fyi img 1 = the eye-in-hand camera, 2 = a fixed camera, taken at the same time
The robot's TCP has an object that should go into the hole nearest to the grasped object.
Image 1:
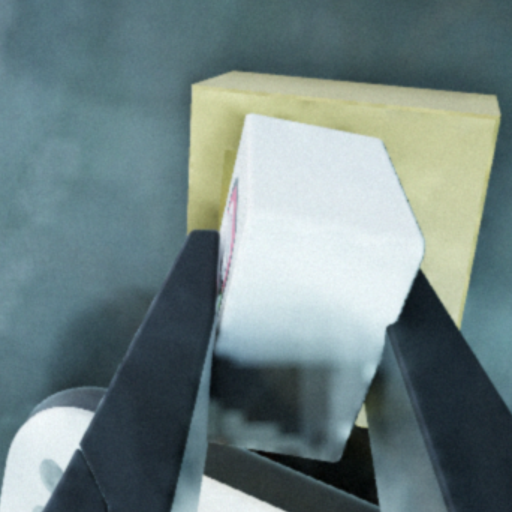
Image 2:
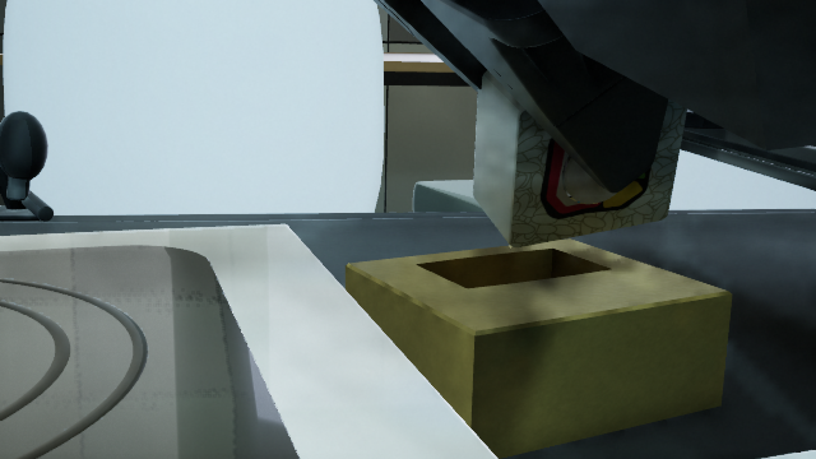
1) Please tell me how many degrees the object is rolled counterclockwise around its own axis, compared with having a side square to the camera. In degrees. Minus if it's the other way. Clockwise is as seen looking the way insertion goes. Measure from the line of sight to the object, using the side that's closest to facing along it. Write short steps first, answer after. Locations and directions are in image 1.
Across its leading end, its midline runs from (223, 215) to (346, 238)
Square to the camera, that would run from (222, 233) to (348, 220)
So it's rolled about 19° clockwise
Answer: -19

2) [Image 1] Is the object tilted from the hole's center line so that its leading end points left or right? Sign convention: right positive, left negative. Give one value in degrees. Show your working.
Leading end at (285, 227)
30 mm back along its center line: (297, 351)
If it were straight, that would be at (225, 302)
The difference has a component of 69.4 px right
At about 8.06 px/mm, that's 69.4 / 8.06 = 8.6 mm
Its tail end leans asin(8.6 / 30) = 17° that way, so its leading end points left
Answer: -17

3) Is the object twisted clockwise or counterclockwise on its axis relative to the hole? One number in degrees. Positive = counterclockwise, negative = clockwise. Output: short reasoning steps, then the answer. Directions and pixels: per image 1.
Across its leading end, its midline runs from (223, 215) to (346, 238)
Matched to the hole, that would run from (222, 225) to (348, 229)
So it's rolled about 10° clockwise
Answer: -10

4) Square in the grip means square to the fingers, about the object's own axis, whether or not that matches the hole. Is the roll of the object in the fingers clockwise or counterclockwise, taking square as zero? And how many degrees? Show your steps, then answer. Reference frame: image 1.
Across its leading end, its midline runs from (223, 215) to (346, 238)
Square in the fingers, that would run from (222, 226) to (348, 228)
So it's rolled about 11° clockwise
Answer: 11° clockwise

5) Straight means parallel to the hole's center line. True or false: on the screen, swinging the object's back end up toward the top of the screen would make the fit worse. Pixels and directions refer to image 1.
False

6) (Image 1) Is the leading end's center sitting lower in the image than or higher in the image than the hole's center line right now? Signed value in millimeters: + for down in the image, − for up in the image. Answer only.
-10.0

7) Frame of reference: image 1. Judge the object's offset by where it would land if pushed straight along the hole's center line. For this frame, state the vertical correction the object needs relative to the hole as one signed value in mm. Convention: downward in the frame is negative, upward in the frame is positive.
-10.0 mm
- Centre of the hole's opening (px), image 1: (273, 256)
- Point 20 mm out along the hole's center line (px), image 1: (241, 299)
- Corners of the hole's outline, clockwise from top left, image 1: (222, 149), (344, 164), (322, 357), (212, 334)
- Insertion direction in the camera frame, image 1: [0.32, -0.32, 0.89]
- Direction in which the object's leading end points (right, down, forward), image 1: [0.03, -0.52, 0.85]
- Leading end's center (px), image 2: (568, 210)
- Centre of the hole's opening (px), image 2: (514, 266)
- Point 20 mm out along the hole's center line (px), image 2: (518, 174)
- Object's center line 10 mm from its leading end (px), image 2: (572, 168)
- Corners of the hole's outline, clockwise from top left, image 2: (413, 263), (552, 247), (614, 269), (468, 289)
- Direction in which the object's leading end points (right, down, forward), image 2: [0.00, 0.84, 0.54]
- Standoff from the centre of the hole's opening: 12.4 mm
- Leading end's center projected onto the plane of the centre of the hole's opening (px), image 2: (564, 266)
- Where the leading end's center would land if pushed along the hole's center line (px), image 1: (302, 205)

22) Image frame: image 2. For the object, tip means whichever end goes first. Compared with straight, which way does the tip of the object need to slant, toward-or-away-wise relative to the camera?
Toward the camera
